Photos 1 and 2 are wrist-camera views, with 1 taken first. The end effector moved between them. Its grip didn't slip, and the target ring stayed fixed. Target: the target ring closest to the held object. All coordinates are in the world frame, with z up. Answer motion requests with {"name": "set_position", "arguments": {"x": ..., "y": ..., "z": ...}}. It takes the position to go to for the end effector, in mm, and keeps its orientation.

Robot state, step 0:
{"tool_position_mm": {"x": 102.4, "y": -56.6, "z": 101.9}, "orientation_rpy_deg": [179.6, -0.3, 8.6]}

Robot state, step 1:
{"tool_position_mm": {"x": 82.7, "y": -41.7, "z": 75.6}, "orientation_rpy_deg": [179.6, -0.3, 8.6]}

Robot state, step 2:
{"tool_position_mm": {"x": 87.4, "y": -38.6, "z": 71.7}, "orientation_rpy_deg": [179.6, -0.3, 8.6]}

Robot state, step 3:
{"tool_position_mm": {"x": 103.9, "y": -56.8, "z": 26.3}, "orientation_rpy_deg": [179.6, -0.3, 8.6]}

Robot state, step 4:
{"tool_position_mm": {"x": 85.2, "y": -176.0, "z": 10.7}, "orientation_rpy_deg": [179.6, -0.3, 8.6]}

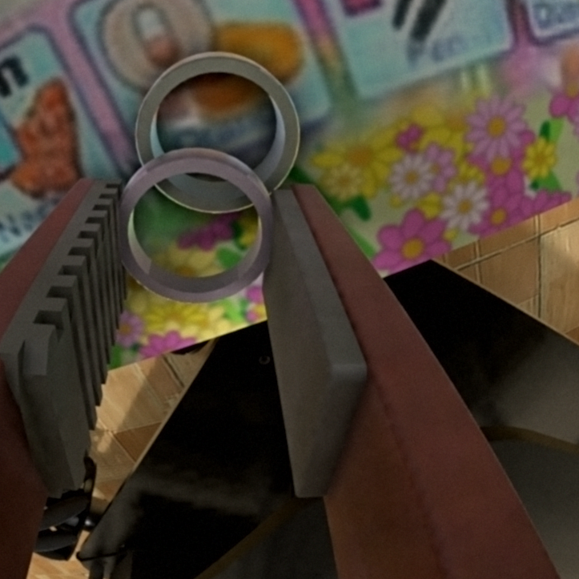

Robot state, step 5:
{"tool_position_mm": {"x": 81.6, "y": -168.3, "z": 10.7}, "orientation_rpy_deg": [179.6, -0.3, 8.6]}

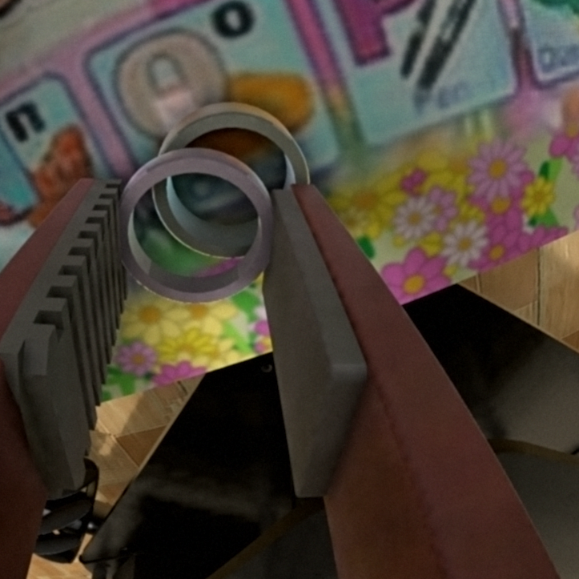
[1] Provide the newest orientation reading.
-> [179.6, -0.3, 8.6]
